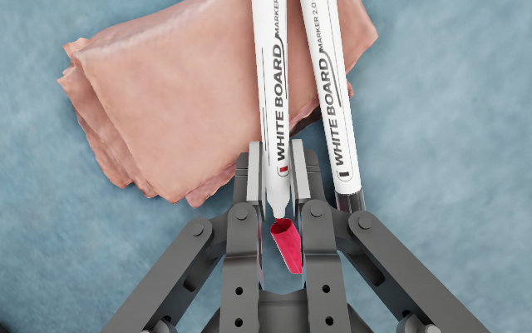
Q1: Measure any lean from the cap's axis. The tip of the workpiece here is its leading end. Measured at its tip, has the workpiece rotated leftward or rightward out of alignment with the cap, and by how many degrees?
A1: Leftward, 20°
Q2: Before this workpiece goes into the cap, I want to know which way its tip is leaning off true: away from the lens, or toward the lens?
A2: Away from the lens
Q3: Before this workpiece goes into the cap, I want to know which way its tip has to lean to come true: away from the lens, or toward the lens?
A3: Toward the lens
